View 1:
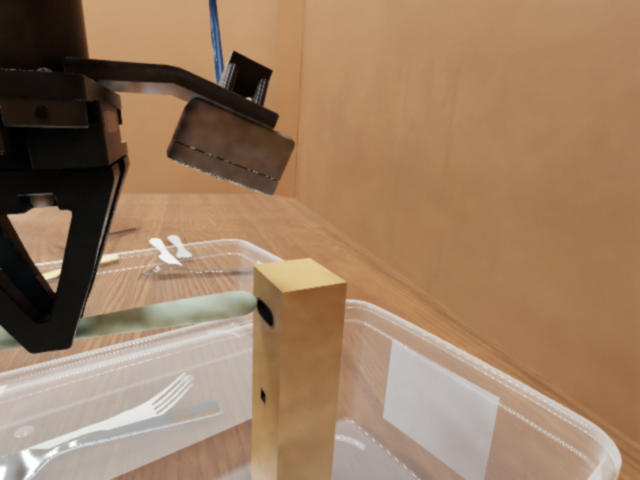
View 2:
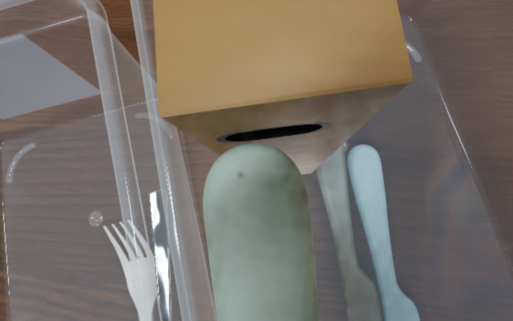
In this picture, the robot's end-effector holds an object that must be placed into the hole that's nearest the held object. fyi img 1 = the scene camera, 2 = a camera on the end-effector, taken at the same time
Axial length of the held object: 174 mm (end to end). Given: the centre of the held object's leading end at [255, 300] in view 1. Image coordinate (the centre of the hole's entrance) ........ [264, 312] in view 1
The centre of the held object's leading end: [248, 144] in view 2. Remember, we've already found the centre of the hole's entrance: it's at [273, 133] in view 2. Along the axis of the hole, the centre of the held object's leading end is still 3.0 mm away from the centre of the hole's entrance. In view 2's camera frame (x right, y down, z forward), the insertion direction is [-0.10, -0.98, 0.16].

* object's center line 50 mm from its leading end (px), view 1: [154, 316]
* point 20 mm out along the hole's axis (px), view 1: [227, 319]
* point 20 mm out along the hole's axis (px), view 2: [283, 218]
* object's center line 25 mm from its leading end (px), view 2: [261, 263]
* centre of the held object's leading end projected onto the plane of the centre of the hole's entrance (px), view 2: [246, 131]
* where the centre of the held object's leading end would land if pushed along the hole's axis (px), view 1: [261, 299]
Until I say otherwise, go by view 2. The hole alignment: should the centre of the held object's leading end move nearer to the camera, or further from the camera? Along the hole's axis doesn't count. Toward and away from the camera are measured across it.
further
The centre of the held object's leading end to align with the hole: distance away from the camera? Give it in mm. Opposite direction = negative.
5
